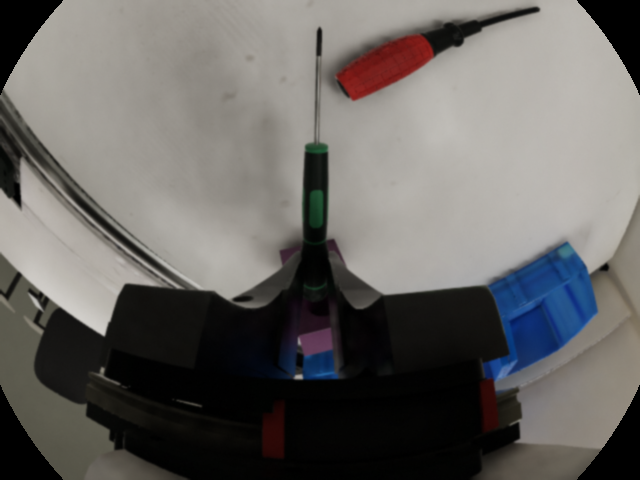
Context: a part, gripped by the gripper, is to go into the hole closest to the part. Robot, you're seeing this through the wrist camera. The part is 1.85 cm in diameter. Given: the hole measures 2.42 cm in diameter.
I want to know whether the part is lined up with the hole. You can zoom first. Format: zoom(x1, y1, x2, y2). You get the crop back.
zoom(240, 220, 380, 360)
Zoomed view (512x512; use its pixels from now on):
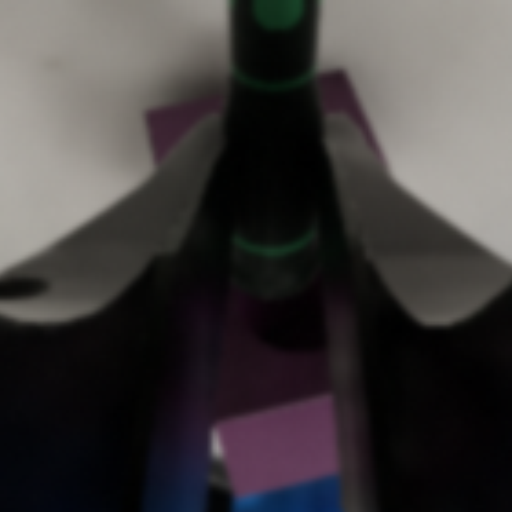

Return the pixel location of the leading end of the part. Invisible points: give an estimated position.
[270, 262]

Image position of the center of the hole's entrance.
[300, 296]

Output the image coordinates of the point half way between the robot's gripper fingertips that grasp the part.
[268, 97]

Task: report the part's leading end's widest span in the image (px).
99 px

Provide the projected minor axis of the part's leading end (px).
78 px

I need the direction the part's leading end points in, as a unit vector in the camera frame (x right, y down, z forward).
[-0.03, 0.76, 0.65]

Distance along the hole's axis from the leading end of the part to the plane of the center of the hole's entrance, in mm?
9.6 mm

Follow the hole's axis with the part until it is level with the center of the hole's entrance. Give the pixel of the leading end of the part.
[273, 289]

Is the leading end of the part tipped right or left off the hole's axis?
Left

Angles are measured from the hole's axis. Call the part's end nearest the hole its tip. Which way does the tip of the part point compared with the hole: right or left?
Left

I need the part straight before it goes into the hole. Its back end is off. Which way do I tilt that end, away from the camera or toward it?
Toward the camera.

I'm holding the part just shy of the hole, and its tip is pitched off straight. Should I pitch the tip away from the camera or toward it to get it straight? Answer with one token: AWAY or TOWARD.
AWAY

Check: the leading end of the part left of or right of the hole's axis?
Left

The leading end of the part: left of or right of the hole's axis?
Left

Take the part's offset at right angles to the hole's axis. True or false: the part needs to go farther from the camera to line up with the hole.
False

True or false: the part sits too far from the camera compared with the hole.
True
